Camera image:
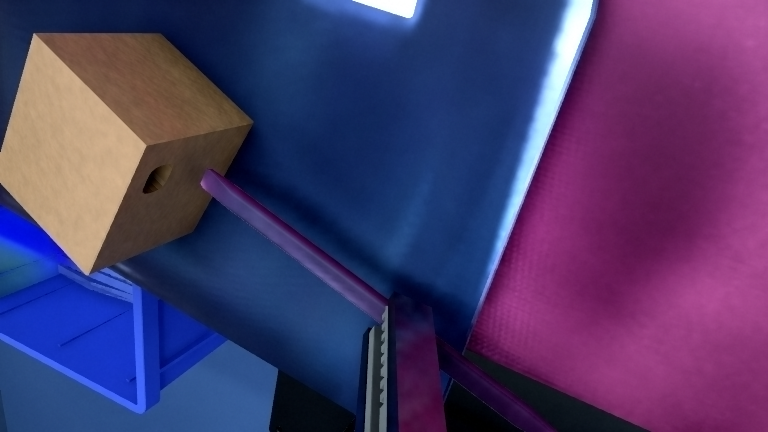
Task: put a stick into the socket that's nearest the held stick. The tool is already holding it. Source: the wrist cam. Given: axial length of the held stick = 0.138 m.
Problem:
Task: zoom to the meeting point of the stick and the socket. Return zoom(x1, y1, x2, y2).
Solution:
zoom(90, 60, 270, 240)
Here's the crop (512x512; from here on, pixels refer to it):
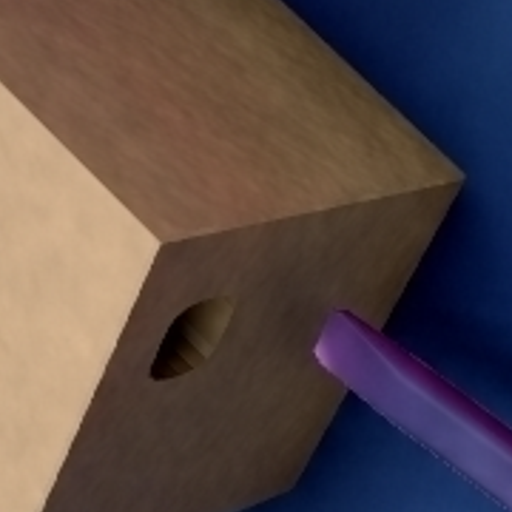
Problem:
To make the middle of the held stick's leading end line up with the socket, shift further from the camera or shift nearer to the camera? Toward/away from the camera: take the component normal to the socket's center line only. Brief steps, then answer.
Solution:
Leading end at (324, 330), socket at (192, 338)
Gap along the axis ≈ 11.8 mm
Pushed straight in, it lands at (251, 257)
Its miss has a component of 22.2 px nearer to the camera
Scale that way ≈ 4.36 px/mm
Offset = 22.2 / 4.36 = 5.1 mm
Answer: further
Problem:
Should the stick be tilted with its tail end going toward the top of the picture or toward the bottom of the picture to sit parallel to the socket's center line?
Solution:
down
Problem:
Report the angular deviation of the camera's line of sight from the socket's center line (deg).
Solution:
63
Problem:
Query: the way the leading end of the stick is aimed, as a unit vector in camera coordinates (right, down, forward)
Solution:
[-0.80, -0.59, 0.10]
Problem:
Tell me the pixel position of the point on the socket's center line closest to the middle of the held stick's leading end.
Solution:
(264, 410)
